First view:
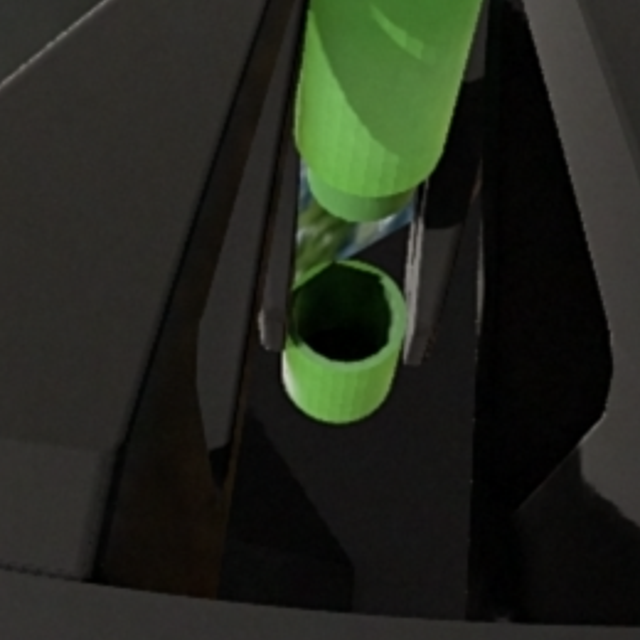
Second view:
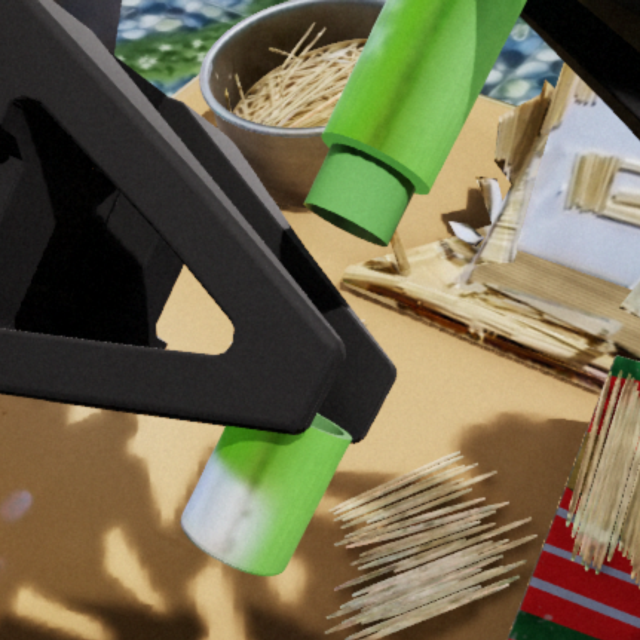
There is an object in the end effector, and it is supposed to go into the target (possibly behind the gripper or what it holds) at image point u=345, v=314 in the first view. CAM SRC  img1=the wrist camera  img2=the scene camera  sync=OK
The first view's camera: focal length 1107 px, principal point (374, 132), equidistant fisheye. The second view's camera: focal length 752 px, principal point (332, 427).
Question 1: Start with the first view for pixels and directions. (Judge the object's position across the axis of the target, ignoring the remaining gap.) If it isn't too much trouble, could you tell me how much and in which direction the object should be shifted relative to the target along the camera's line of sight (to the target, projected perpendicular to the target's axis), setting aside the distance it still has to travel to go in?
7.1 mm toward the camera
